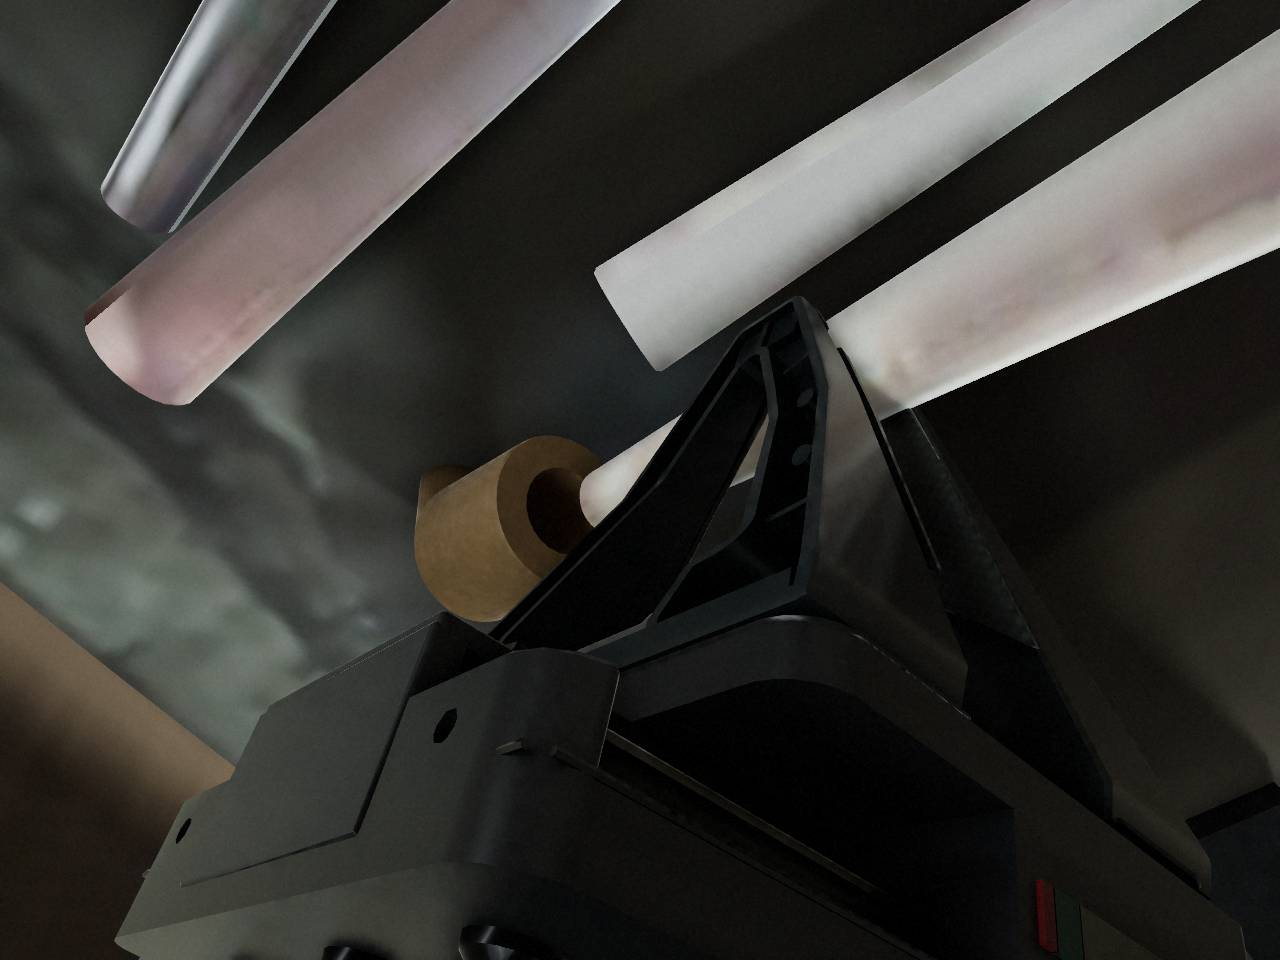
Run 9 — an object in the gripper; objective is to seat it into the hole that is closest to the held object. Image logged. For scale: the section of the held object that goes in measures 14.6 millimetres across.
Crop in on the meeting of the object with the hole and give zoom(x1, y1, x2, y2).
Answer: zoom(460, 360, 720, 620)
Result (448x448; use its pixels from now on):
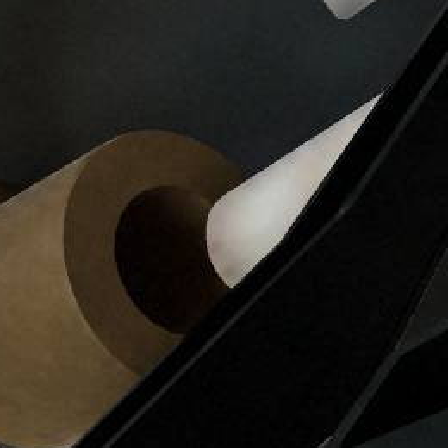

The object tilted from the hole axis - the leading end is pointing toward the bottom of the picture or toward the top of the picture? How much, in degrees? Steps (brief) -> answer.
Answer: Leading end at (249, 249)
10 mm back along its center line: (306, 218)
If it were straight, that would be at (305, 223)
The difference has a component of 4.1 px toward the top of the picture
At about 9.37 px/mm, that's 4.1 / 9.37 = 0.4 mm
Its rear end leans asin(0.4 / 10) = 2° that way, so its leading end points toward the bottom of the picture
Answer: down, 2 degrees

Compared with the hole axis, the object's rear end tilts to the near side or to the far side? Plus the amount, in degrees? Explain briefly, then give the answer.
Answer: If it were straight, the object would be seen about 41° from end-on
It's seen about 44° from end-on
Its rear end leans 44 - 41 = 3° to the far side, so its leading end points to the near side
Answer: far side, 3 degrees

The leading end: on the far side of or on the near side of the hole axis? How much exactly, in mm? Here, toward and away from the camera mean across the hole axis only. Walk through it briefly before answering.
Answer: Leading end at (249, 249), hole at (180, 259)
Gap along the axis ≈ 2.5 mm
Pushed straight in, it lands at (236, 255)
Its miss has a component of 52.2 px to the far side
Scale that way ≈ 6.97 px/mm
Offset = 52.2 / 6.97 = 7.5 mm
Answer: far side, 7.5 mm
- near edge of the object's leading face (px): (209, 267)
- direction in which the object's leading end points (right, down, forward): [-0.64, 0.35, 0.69]
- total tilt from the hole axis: 4 degrees
